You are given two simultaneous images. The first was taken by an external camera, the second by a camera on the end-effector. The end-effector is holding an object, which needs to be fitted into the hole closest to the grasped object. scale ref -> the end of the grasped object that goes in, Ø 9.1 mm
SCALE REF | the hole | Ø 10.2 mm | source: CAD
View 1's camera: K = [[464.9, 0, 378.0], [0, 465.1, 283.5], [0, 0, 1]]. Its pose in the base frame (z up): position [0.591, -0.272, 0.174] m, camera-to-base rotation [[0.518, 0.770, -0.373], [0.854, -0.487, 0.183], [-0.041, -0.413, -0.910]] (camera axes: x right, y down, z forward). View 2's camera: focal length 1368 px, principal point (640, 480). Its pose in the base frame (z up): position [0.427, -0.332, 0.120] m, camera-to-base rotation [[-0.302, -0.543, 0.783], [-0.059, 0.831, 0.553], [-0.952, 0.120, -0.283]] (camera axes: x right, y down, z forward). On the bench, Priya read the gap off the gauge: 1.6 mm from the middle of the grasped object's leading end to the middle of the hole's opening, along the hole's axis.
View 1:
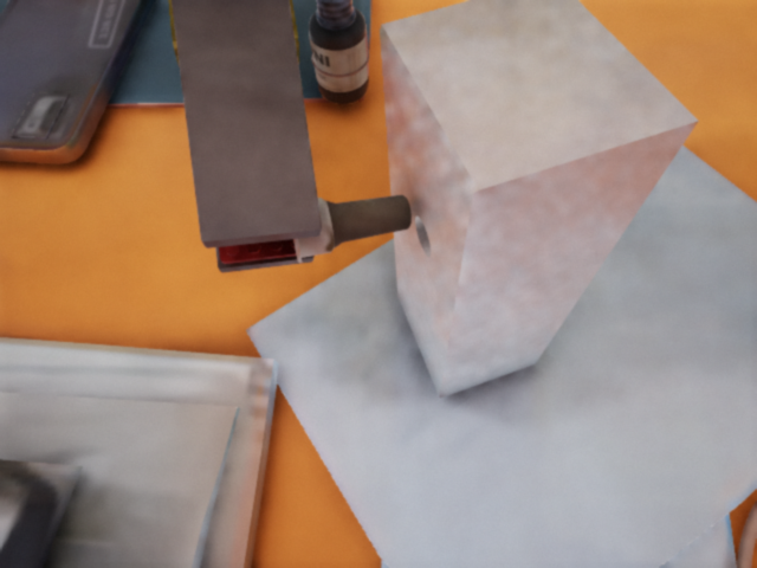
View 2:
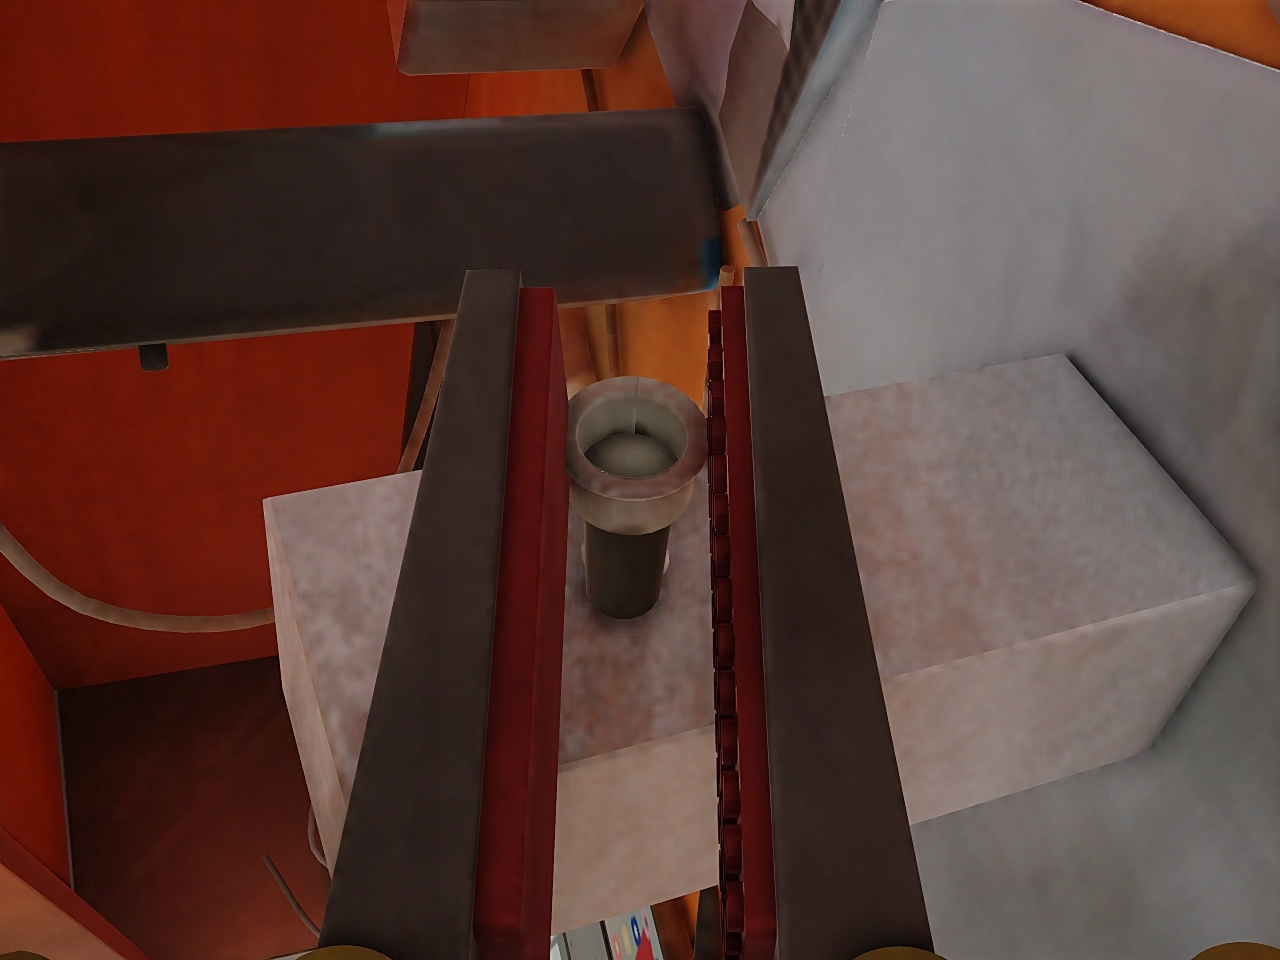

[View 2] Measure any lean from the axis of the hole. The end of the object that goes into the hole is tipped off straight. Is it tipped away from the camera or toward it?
away

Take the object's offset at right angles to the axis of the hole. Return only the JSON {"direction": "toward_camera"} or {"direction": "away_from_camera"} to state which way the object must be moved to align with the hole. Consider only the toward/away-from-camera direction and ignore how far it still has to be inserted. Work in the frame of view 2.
{"direction": "away_from_camera"}

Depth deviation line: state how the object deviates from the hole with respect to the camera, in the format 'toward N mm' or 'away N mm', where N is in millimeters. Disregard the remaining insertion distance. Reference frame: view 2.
toward 6.8 mm
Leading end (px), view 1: (407, 211)
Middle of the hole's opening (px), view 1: (422, 236)
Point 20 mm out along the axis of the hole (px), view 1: (342, 262)
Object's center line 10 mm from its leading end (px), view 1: (366, 218)
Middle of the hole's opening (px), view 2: (625, 554)
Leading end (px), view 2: (622, 590)
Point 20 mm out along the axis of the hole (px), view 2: (647, 429)
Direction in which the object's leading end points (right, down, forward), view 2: [-0.04, 0.61, 0.79]
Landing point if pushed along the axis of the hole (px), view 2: (621, 599)
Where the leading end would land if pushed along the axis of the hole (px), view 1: (413, 209)
